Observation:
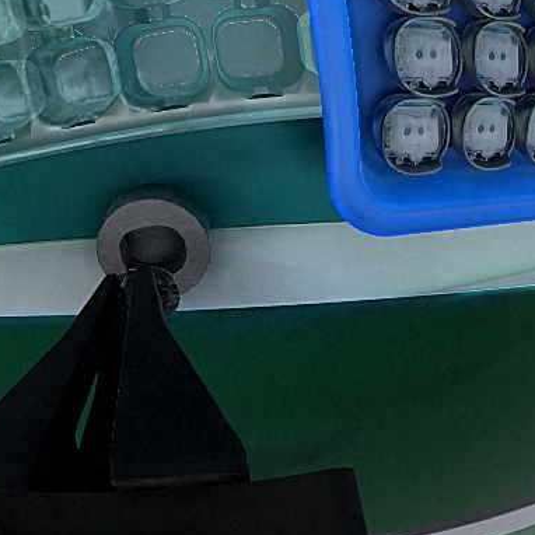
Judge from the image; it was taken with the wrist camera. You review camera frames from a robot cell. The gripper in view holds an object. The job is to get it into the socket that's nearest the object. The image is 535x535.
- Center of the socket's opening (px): (152, 252)
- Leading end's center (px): (144, 295)
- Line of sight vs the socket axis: 28.7°
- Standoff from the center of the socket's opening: 25 mm
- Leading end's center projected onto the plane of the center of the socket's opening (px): (151, 260)
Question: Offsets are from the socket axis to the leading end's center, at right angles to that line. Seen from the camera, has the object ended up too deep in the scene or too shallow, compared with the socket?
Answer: Too deep
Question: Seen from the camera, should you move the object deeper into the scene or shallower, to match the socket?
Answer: Shallower
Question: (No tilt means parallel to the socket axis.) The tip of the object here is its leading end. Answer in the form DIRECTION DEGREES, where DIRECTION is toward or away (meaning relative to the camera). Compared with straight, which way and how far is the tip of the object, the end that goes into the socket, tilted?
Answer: away 7.3
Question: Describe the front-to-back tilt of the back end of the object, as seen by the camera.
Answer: Leaning toward the camera
